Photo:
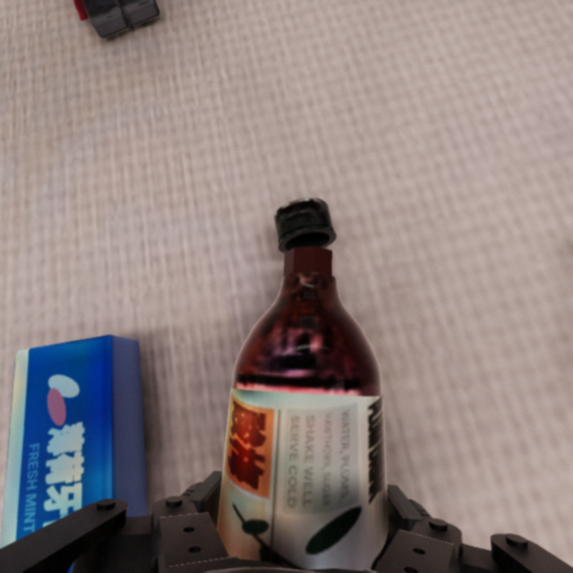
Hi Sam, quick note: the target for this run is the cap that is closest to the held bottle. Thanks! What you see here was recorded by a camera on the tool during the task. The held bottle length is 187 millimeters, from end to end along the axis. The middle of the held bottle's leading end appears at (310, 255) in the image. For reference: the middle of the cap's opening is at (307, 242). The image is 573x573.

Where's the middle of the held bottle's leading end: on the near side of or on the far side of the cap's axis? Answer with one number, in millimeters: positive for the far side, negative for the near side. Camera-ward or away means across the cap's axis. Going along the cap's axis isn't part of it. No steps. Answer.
-9
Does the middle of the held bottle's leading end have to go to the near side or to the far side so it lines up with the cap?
far side
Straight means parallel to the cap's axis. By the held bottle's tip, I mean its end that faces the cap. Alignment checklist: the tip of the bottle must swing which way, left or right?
left
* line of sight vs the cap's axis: 67.7°
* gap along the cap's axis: 10 mm
